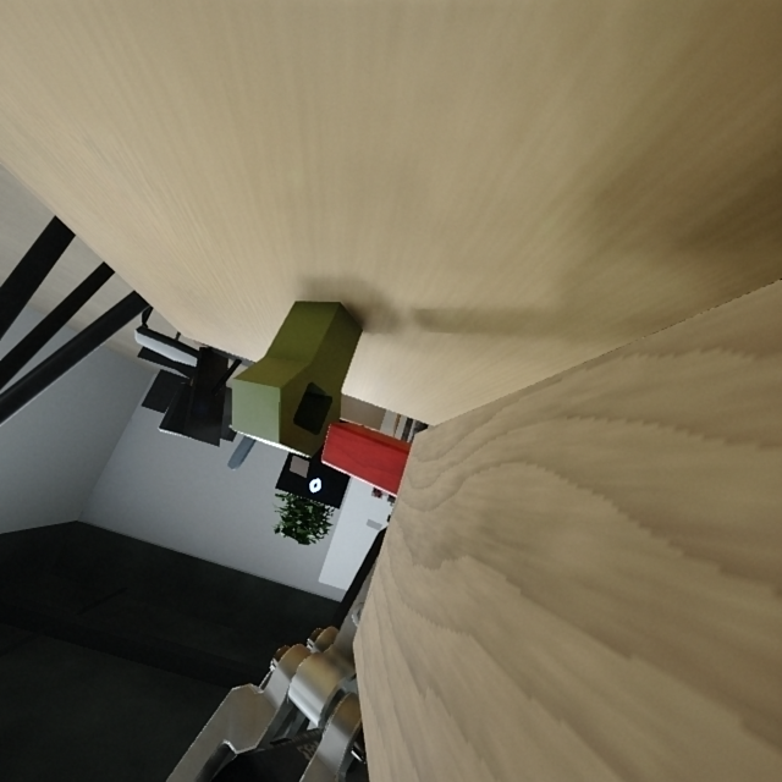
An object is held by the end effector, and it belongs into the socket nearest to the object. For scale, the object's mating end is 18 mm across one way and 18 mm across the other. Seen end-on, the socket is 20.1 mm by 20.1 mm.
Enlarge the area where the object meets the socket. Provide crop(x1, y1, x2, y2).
crop(250, 360, 430, 540)
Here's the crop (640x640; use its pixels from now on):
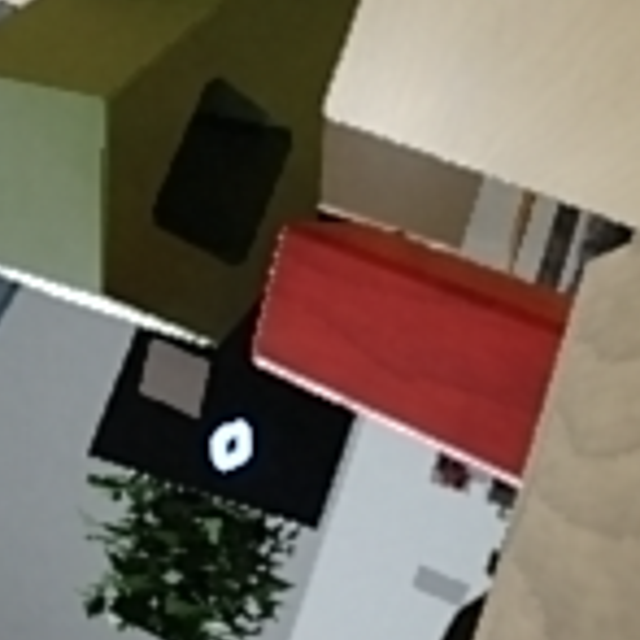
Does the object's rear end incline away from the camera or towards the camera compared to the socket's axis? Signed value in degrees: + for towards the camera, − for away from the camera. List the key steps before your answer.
Leading end at [307, 286]
30 mm back along its center line: [501, 366]
If it were straight, that would be at [511, 342]
The difference has a component of 3.6 px towards the camera
At about 3.76 px/mm, that's 3.6 / 3.76 = 1.0 mm
Its rear end leans asin(1.0 / 30) = 2° that way, so its leading end points away from the camera
So: 2
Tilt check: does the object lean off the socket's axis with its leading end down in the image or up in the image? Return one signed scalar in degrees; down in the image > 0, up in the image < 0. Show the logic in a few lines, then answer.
Leading end at [307, 286]
30 mm back along its center line: [501, 366]
If it were straight, that would be at [511, 342]
The difference has a component of 25.2 px down in the image
At about 8.82 px/mm, that's 25.2 / 8.82 = 2.9 mm
Its rear end leans asin(2.9 / 30) = 6° that way, so its leading end points up in the image
So: -6
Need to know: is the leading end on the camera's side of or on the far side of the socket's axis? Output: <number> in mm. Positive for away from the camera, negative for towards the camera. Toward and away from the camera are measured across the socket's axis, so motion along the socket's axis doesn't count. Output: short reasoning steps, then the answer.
Leading end at [307, 286], socket at [227, 174]
Gap along the axis ≈ 11.9 mm
Pushed straight in, it lands at [236, 267]
Its miss has a component of 34.0 px away from the camera
Scale that way ≈ 4.97 px/mm
Offset = 34.0 / 4.97 = 6.8 mm
So: 6.8
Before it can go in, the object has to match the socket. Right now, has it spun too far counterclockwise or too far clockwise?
counterclockwise
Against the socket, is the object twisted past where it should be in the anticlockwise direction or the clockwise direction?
anticlockwise
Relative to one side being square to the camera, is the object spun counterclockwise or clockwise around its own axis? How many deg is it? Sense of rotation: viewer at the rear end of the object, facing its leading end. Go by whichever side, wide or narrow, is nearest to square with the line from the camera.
16 degrees counterclockwise
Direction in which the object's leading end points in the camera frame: [-0.83, -0.23, 0.51]
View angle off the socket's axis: 50 degrees
